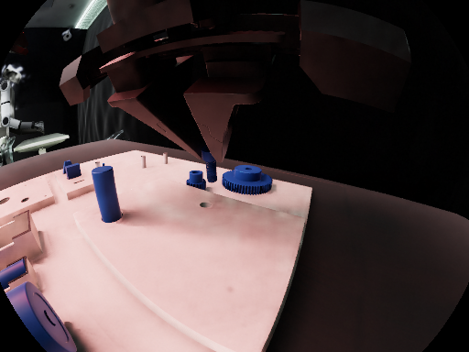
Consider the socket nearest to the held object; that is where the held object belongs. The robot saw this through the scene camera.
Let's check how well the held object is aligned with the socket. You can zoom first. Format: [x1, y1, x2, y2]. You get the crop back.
[150, 130, 250, 230]
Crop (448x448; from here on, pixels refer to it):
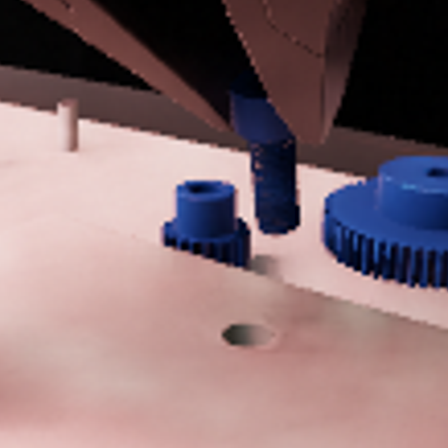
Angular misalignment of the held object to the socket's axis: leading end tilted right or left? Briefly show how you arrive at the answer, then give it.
Leading end at [278, 223]
20 mm back along its center line: [270, 124]
If it were straight, that would be at [281, 114]
The difference has a component of 11.4 px left
At about 5.89 px/mm, that's 11.4 / 5.89 = 1.9 mm
Its top leans asin(1.9 / 20) = 5° that way, so its leading end points right
Final answer: right
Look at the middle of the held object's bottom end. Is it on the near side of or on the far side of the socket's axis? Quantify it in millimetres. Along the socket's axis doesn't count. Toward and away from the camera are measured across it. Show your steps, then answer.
Leading end at [278, 223], socket at [247, 334]
Gap along the axis ≈ 16.5 mm
Pushed straight in, it lands at [276, 305]
Its miss has a component of 29.3 px to the far side
Scale that way ≈ 2.55 px/mm
Offset = 29.3 / 2.55 = 11.5 mm
Final answer: 11.5 mm to the far side
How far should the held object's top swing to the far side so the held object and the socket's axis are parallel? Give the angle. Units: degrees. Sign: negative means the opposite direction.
14
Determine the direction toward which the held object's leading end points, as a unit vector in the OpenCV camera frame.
[0.00, 0.83, 0.55]
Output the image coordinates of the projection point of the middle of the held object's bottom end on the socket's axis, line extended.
[248, 247]
